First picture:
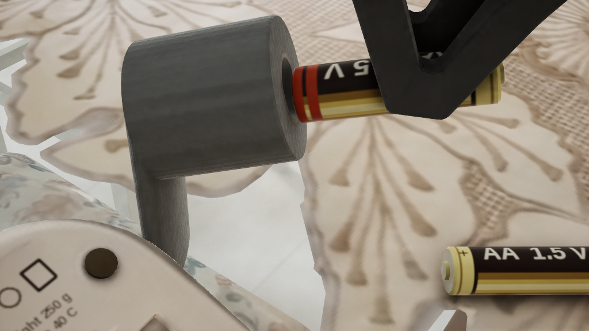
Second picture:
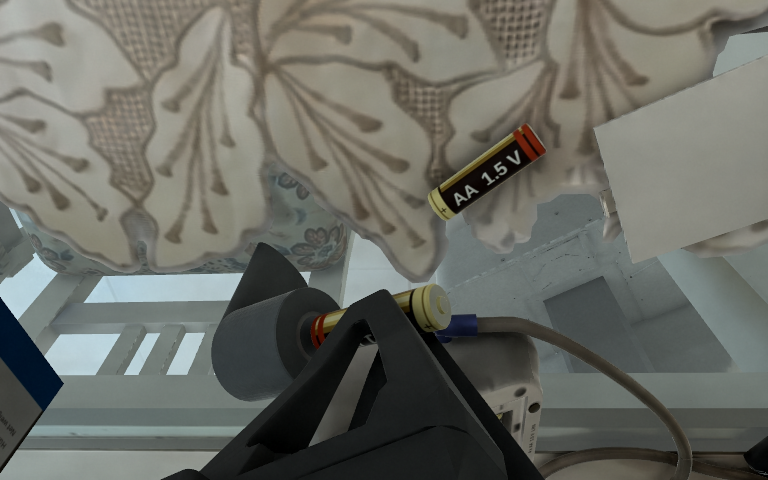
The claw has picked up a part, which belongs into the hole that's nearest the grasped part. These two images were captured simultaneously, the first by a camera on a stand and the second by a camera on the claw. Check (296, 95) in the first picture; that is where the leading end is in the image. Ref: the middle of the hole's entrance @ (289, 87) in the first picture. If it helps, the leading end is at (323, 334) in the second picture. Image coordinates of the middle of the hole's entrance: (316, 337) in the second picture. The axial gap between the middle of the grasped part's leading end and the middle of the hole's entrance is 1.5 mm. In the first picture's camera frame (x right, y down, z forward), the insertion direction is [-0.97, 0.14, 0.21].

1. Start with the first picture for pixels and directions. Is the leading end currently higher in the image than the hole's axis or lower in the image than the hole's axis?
lower
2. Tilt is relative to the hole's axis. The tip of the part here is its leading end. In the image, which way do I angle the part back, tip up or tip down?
Tip down
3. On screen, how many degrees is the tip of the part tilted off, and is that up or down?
3°, up
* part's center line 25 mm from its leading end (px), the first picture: (396, 84)
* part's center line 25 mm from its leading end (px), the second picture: (378, 321)
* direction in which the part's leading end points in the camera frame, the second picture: [-0.80, 0.29, 0.52]
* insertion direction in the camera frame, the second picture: [-0.77, 0.29, 0.57]
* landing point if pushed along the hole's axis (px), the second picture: (320, 335)
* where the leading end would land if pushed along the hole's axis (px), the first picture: (291, 96)
